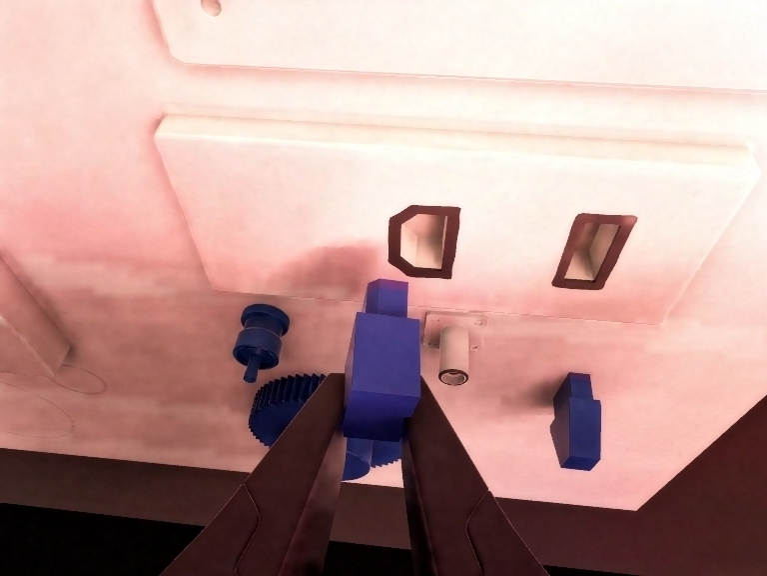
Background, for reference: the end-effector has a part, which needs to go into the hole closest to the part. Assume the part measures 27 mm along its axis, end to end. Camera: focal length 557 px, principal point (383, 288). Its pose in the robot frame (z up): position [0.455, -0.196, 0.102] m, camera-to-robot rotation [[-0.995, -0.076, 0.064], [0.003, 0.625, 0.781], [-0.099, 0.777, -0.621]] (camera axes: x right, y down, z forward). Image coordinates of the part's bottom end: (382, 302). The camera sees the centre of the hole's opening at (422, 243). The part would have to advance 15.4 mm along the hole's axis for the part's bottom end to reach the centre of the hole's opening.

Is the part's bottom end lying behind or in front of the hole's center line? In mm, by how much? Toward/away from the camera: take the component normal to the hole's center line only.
3.2 mm behind

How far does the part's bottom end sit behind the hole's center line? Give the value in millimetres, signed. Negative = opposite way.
3.2

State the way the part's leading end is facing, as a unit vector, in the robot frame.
[0.06, -0.03, -1.00]

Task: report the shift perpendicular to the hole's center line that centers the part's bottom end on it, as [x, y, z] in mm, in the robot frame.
[-7.6, -2.9, 0.0]

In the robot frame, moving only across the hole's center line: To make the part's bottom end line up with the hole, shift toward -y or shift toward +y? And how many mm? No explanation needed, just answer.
2.9 mm -y

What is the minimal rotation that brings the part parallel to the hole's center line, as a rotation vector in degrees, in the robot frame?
[1, 4, 0]
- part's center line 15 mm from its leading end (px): (379, 364)
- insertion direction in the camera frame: [0.10, -0.78, 0.62]
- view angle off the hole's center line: 46.7 deg
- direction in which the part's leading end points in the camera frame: [0.03, -0.80, 0.60]
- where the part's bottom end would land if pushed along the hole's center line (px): (388, 250)
